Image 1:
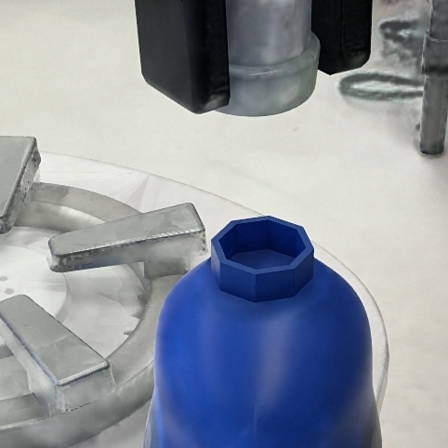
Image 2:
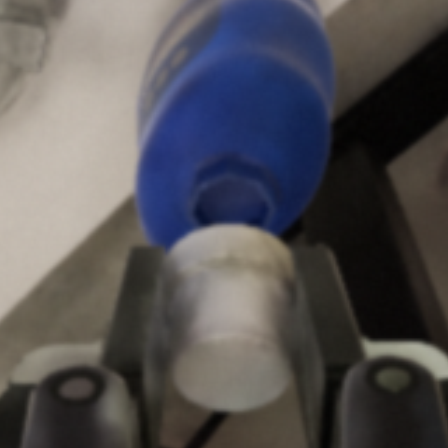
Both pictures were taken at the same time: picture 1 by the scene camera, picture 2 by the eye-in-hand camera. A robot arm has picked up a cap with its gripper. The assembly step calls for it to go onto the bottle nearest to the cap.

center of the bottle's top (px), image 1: (262, 243)
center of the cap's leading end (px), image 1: (246, 80)
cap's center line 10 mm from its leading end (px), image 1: (250, 32)
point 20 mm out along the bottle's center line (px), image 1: (262, 152)
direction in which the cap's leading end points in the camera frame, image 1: [-0.02, 0.76, 0.65]
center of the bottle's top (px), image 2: (231, 211)
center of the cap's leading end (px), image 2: (230, 276)
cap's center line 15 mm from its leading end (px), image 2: (230, 338)
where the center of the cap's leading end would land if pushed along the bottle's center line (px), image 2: (231, 188)
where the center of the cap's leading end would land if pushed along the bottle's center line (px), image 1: (246, 229)
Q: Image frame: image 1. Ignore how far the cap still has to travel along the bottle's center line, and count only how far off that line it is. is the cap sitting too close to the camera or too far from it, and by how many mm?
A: too far from the camera, 4.9 mm
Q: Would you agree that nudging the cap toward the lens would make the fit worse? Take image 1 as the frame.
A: No
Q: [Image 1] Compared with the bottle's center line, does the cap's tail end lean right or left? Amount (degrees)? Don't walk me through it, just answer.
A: right, 4 deg
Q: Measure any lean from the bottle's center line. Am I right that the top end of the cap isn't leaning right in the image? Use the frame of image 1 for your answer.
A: No
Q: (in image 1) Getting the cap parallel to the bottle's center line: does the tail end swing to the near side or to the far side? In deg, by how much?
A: far side, 5 deg
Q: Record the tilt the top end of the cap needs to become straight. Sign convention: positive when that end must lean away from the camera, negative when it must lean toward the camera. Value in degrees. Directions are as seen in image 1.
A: 5°
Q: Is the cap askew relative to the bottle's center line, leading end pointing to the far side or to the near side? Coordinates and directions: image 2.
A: near side
